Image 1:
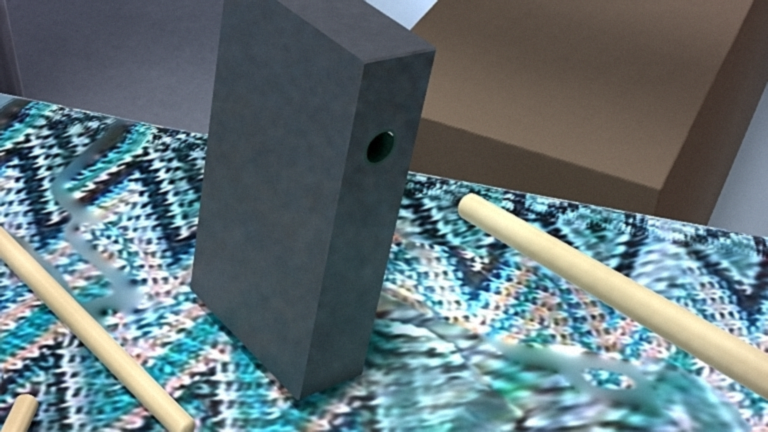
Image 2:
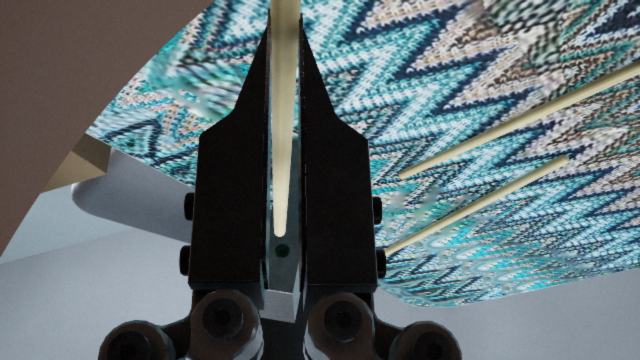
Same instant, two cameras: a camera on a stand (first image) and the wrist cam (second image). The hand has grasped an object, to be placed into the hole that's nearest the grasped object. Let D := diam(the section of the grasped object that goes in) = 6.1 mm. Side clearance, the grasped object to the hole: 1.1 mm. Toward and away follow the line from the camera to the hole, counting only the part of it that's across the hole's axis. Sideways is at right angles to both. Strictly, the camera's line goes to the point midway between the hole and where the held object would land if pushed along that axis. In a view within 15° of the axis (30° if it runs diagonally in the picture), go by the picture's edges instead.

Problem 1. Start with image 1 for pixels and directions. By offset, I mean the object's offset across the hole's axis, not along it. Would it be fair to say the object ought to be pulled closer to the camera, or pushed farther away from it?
pushed
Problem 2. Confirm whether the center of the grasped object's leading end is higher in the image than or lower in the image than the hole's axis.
higher
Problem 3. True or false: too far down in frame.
False
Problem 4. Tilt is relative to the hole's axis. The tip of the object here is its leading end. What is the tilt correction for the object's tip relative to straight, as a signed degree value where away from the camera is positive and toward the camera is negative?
-10.5°
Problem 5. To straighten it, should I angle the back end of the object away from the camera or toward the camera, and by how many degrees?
Away from the camera, 10.5 degrees
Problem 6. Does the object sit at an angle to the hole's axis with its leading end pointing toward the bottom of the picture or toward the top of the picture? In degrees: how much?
5.3 deg down
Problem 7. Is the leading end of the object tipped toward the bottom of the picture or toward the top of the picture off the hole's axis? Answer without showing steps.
down
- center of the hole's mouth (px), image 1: [380, 147]
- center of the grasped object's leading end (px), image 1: [465, 204]
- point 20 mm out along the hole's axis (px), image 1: [435, 189]
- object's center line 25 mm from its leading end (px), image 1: [543, 248]
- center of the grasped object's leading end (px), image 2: [279, 231]
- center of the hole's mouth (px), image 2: [282, 250]
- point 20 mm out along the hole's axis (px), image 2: [280, 235]
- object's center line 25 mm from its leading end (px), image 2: [280, 219]
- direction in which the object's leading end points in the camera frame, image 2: [-0.07, 0.33, 0.94]
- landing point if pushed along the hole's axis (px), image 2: [282, 254]
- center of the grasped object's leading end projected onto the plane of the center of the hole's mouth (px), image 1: [381, 140]
